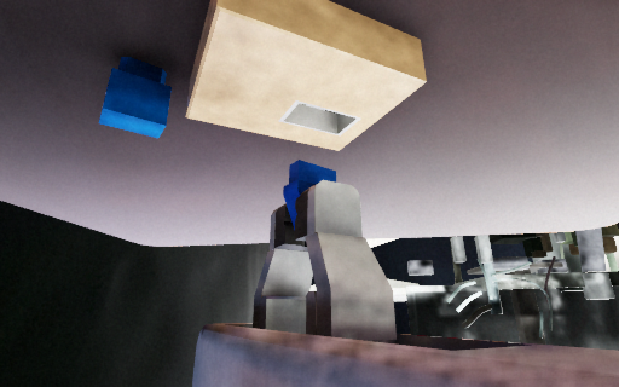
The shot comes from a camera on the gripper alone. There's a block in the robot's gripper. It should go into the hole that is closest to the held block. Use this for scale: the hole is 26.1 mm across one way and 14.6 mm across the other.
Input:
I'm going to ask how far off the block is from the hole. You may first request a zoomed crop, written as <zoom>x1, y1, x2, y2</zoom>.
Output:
<zoom>260, 90, 420, 250</zoom>
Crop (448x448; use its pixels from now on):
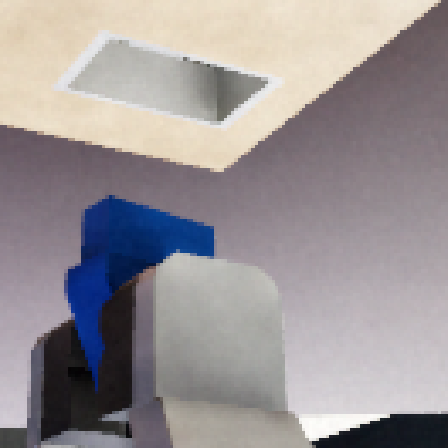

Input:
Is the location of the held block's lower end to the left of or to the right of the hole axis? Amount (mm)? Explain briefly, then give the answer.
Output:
Leading end at (149, 219), hole at (168, 84)
Gap along the axis ≈ 21.1 mm
Pushed straight in, it lands at (147, 86)
Its miss has a component of 20.6 px left
Scale that way ≈ 6.89 px/mm
Offset = 20.6 / 6.89 = 3.0 mm
So: 3.0 mm left

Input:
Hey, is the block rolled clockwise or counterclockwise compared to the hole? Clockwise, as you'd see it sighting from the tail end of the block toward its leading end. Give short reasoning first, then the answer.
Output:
Across its leading end, its midline runs from (95, 203) to (200, 233)
Matched to the hole, that would run from (90, 206) to (205, 230)
So it's rolled about 9° clockwise
So: clockwise

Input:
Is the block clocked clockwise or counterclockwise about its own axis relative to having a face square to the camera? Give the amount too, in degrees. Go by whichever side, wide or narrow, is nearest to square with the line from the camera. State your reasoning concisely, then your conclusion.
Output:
Across its leading end, its midline runs from (95, 203) to (200, 233)
Square to the camera, that would run from (85, 218) to (214, 219)
So it's rolled about 35° clockwise
So: 35 deg clockwise

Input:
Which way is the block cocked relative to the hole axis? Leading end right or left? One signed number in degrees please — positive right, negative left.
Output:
1

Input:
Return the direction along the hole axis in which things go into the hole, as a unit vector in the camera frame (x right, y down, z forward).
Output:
[-0.01, -0.94, 0.33]

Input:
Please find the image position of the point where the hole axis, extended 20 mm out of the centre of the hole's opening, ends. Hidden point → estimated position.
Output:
(171, 210)

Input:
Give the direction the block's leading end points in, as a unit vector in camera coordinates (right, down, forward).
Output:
[0.01, -0.94, 0.34]

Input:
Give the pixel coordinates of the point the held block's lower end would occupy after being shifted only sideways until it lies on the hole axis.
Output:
(171, 217)
